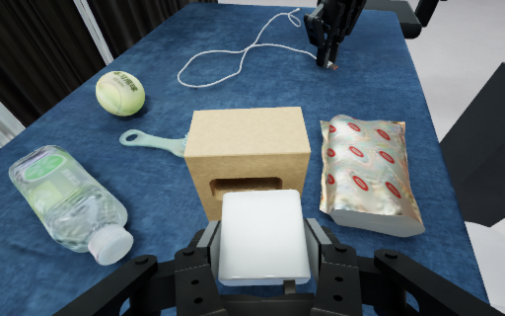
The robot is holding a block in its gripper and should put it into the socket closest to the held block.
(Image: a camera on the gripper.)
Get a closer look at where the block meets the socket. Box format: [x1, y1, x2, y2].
[140, 96, 360, 316]
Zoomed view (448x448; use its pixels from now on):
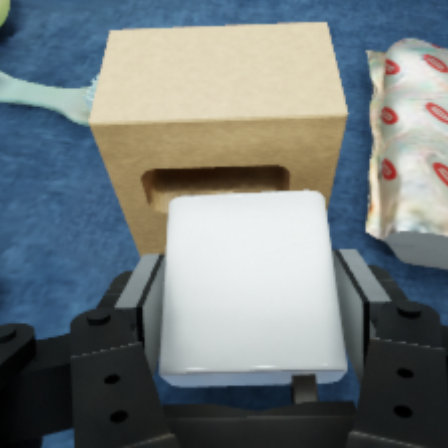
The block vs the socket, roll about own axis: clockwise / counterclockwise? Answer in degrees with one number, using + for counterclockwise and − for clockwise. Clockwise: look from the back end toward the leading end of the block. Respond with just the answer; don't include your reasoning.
+2
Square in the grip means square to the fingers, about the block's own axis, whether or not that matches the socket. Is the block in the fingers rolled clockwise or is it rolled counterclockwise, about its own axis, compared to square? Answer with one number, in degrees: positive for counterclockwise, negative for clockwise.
+2
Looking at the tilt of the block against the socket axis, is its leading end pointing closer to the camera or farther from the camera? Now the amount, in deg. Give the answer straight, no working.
closer, 7°
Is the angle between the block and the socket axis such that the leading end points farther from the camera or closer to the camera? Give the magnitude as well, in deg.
closer, 7°
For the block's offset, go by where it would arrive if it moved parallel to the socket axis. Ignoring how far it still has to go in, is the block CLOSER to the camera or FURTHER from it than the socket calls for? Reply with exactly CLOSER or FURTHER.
CLOSER
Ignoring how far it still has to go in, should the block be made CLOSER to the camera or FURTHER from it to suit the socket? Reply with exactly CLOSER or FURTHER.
FURTHER
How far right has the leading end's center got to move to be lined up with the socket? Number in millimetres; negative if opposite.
-10.2
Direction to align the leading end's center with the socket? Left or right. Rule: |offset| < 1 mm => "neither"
left
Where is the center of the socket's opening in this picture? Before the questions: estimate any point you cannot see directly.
[216, 190]
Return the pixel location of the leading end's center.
[246, 209]
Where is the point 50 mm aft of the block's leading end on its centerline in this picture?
[253, 376]
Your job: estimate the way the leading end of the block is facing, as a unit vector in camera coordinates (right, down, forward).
[-0.02, -0.82, 0.57]
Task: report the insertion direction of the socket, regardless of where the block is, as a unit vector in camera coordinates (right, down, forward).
[-0.01, -0.75, 0.66]
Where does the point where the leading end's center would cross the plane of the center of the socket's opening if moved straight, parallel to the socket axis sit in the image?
[245, 186]
